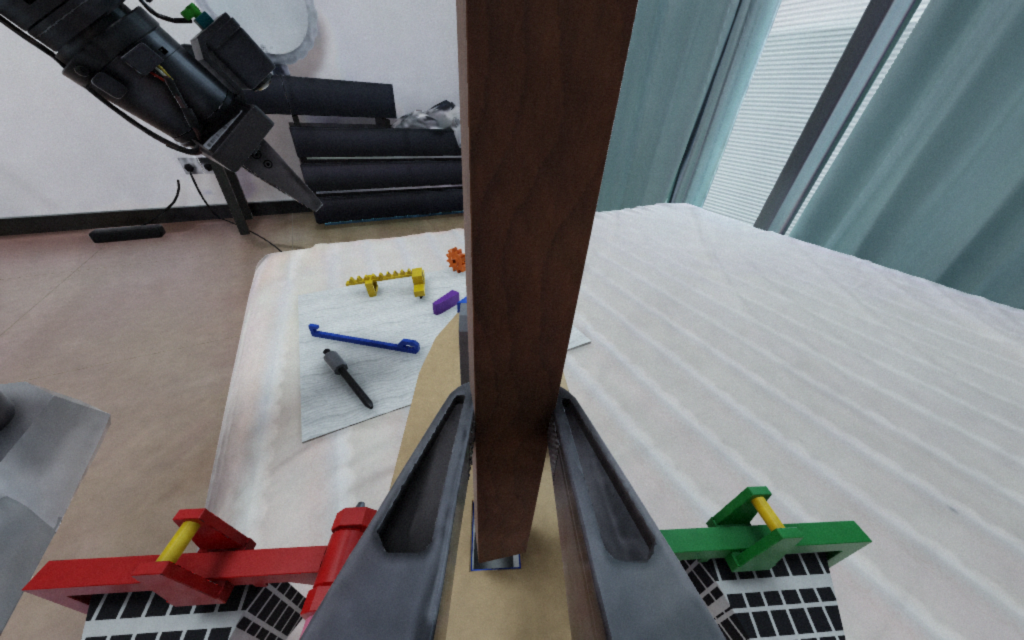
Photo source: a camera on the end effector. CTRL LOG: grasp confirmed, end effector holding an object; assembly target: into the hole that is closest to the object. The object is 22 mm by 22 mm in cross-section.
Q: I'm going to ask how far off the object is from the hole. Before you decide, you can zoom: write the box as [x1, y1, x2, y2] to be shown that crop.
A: [400, 410, 630, 640]
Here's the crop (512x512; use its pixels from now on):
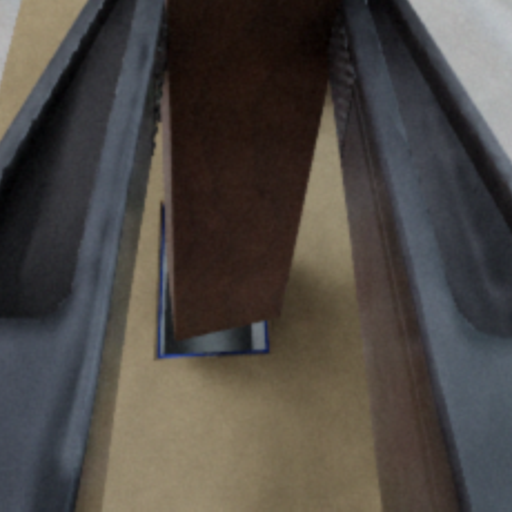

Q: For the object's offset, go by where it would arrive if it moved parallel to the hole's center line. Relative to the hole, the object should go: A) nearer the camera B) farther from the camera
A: B

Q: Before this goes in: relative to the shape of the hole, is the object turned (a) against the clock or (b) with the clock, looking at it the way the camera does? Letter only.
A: a

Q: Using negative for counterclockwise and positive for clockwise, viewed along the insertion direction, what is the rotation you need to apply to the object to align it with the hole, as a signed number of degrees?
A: +8°

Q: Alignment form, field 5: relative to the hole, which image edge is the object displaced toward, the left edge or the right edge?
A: Right edge

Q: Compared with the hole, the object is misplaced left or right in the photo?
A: Right

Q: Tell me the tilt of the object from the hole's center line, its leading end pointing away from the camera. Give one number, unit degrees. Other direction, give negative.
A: 0
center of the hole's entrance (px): (212, 271)
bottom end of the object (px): (219, 272)
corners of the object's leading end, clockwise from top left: (164, 229), (256, 210), (279, 319), (176, 343)
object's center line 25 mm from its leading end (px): (223, 218)
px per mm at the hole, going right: 4.4
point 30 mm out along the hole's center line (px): (216, 207)
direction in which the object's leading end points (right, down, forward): [-0.05, 0.82, 0.58]
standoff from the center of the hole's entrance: 8.4 mm
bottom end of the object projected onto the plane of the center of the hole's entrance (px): (218, 288)
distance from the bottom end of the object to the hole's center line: 3.7 mm
